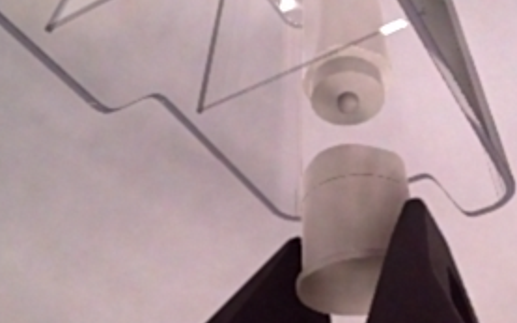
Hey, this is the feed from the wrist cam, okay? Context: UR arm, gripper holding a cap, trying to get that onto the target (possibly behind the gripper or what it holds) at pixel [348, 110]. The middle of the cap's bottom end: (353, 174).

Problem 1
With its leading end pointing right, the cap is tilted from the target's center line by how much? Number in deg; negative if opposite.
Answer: -1
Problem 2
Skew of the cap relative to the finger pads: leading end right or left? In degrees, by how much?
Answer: 0 deg
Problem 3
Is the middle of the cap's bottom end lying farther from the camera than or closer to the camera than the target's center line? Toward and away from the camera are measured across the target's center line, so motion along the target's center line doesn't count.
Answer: Farther
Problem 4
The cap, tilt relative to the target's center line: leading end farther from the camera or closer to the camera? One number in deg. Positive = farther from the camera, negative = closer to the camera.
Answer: -6
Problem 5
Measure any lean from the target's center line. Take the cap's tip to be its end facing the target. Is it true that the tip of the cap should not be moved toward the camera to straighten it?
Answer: Yes
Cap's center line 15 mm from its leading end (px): (359, 235)
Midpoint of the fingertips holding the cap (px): (365, 238)
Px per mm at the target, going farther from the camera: 2.8
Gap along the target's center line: 18 mm
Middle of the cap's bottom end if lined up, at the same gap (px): (353, 166)
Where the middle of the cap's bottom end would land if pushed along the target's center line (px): (348, 118)
